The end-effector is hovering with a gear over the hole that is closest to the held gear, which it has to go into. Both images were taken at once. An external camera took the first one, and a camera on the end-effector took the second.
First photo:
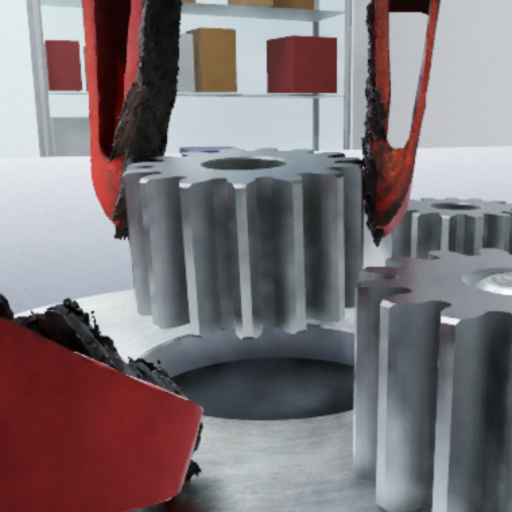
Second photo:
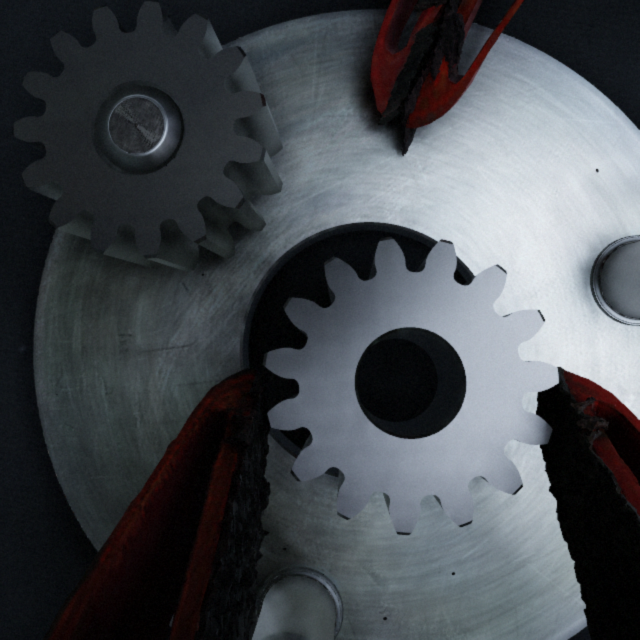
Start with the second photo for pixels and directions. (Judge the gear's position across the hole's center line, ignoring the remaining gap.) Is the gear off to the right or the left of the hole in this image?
The right
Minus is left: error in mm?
4.7 mm
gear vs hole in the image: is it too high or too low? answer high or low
low
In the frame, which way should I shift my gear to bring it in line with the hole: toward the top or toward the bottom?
top
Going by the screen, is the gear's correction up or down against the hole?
The correction is up on the screen.
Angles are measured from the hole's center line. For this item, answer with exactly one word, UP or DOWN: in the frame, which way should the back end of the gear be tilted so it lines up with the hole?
DOWN
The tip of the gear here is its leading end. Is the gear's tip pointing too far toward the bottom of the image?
Yes
